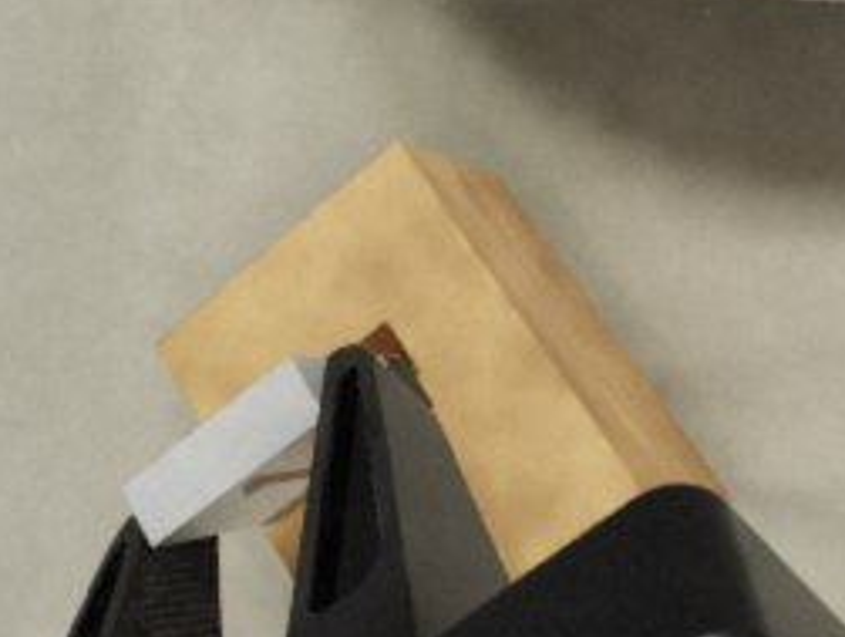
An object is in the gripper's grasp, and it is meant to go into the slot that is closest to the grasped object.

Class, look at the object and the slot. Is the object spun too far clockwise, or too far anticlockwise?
clockwise
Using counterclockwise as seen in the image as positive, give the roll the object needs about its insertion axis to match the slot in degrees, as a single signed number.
2
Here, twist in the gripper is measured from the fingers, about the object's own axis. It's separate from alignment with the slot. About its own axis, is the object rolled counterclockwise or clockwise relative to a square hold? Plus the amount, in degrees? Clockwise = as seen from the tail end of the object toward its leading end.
0°
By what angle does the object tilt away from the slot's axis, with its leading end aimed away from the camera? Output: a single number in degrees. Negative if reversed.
1
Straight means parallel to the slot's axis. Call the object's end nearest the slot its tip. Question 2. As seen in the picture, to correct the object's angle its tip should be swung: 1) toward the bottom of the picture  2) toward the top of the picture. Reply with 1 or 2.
1
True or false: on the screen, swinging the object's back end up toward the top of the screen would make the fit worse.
False
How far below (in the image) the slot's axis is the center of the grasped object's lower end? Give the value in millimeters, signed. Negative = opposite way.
5
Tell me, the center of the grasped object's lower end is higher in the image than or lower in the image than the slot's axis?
lower
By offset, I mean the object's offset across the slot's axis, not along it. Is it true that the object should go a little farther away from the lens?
Yes
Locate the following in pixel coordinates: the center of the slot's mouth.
(334, 403)
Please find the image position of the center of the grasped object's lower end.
(347, 437)
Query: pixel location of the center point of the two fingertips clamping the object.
(270, 450)
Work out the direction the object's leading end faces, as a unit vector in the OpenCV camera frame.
[0.37, 0.16, 0.91]
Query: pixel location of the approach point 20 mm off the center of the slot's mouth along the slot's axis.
(270, 401)
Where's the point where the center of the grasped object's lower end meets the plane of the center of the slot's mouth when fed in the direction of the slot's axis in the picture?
(430, 436)
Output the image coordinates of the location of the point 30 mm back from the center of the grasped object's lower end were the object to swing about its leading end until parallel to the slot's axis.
(235, 439)
